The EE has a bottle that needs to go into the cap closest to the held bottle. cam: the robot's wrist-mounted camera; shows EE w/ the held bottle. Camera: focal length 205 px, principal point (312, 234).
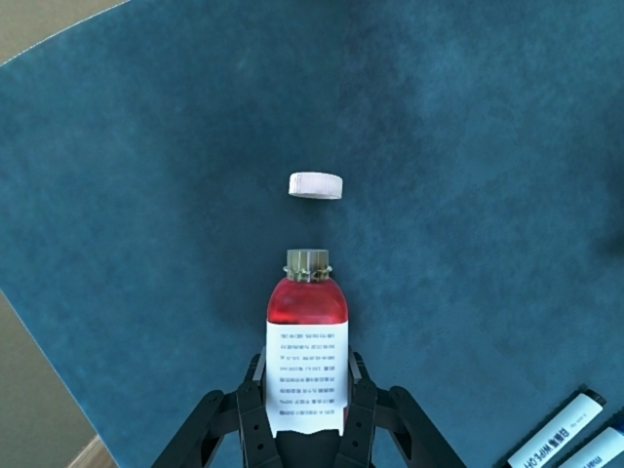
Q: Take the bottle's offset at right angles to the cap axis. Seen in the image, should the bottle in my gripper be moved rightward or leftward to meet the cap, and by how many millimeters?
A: Rightward, 2.4 mm
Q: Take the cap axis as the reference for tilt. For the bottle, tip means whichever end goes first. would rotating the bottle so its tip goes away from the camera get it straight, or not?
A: no
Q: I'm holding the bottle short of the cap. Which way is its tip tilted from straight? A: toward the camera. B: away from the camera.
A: B
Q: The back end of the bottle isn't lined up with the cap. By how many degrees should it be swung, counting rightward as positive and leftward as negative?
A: -4°
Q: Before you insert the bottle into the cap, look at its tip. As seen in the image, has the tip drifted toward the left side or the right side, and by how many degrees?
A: The left side, 4 degrees
